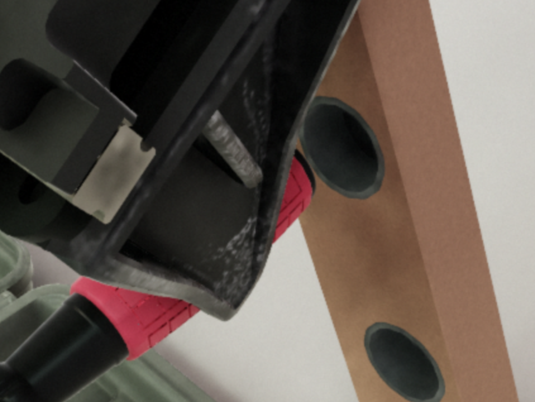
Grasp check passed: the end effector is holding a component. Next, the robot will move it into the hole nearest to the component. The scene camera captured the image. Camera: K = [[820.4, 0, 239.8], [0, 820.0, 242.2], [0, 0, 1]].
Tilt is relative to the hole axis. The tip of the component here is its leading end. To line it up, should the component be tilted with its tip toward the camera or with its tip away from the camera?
Tilt it 4° with its tip away from the camera.
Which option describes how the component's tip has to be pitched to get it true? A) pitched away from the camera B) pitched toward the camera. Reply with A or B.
A
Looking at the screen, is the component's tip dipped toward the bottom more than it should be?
No
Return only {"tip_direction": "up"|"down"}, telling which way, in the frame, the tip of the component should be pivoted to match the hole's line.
{"tip_direction": "down"}
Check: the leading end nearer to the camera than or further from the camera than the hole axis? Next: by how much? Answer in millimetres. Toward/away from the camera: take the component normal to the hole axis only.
2 mm further
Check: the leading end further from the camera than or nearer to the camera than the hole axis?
further
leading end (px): [290, 164]
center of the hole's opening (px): [339, 148]
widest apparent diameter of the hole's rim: 98 px
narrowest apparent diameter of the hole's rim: 60 px
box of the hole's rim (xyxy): [303, 104, 378, 192]
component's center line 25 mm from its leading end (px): [211, 231]
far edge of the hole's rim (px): [315, 164]
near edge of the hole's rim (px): [366, 131]
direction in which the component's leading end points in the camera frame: [0.69, -0.60, 0.41]
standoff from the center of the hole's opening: 12 mm
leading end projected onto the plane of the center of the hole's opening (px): [327, 139]
